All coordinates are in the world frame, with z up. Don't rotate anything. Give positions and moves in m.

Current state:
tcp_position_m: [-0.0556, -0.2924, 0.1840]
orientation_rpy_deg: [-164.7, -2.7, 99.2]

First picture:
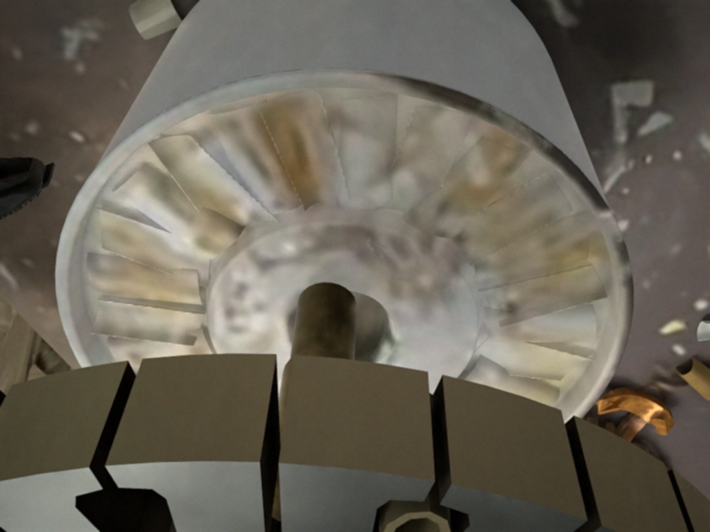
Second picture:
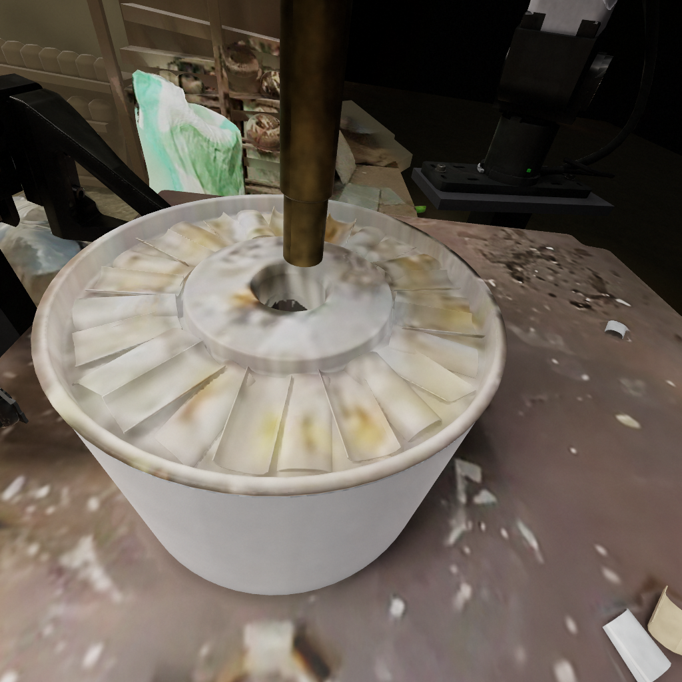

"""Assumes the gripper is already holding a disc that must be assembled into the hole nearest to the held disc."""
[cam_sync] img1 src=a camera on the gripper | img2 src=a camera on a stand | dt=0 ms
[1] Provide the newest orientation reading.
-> [-164.7, -2.7, 99.2]
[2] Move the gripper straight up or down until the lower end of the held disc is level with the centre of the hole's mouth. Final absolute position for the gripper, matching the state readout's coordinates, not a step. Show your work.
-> Now at [-0.0556, -0.2924, 0.1840]
Move by [0.0000, 0.0000, -0.0033]
x: -0.0556 + 0.0000 = -0.0556
y: -0.2924 + 0.0000 = -0.2924
z: 0.1840 - 0.0033 = 0.1807
So: [-0.0556, -0.2924, 0.1807]
